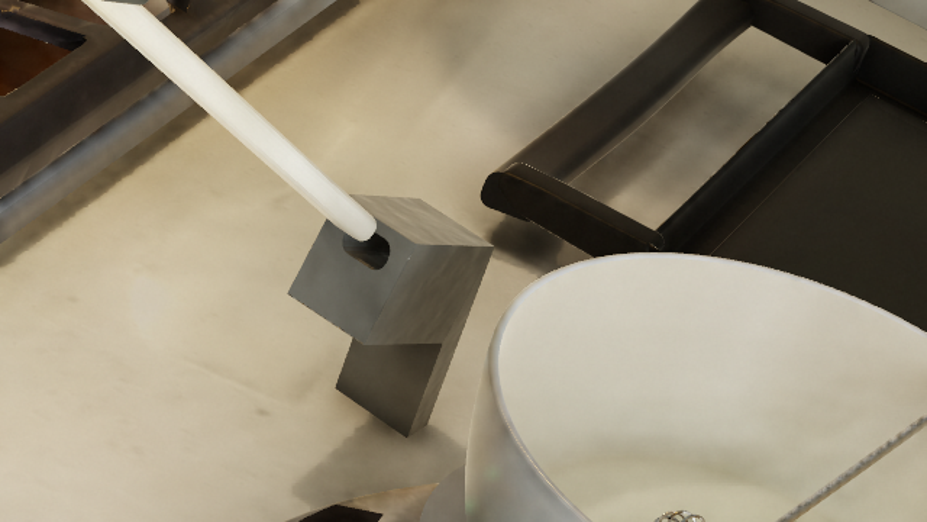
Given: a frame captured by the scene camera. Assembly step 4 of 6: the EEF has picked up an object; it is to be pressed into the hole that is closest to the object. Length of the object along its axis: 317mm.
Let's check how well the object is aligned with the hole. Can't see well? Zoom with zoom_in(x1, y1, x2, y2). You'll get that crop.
zoom_in(230, 140, 400, 310)
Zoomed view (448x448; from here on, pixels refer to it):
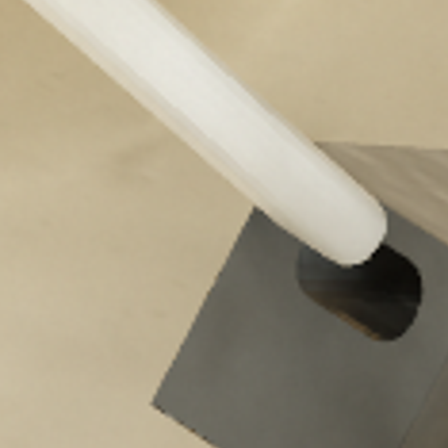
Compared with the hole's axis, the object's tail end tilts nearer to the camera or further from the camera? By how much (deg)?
1° further
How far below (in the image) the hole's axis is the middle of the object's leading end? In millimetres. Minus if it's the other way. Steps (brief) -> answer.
Leading end at [340, 223], hole at [359, 279]
Gap along the axis ≈ 4.8 mm
Pushed straight in, it lands at [359, 224]
Its miss has a component of 54.8 px toward the top of the picture
Scale that way ≈ 8.94 px/mm
Offset = 54.8 / 8.94 = 6.1 mm
Final answer: -6.1
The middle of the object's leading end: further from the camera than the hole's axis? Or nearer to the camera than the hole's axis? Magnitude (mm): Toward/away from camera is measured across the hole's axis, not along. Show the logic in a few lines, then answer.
Leading end at [340, 223], hole at [359, 279]
Gap along the axis ≈ 4.8 mm
Pushed straight in, it lands at [359, 224]
Its miss has a component of 2.1 px further from the camera
Scale that way ≈ 8.02 px/mm
Offset = 2.1 / 8.02 = 0.3 mm
Final answer: 0.3 mm further
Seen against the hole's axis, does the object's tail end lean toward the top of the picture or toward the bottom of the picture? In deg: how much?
20° up
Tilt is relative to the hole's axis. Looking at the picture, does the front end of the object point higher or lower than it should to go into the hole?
lower
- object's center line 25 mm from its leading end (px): [244, 142]
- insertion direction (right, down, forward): [0.42, 0.01, 0.91]
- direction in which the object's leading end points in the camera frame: [0.40, 0.34, 0.85]
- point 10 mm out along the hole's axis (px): [319, 277]
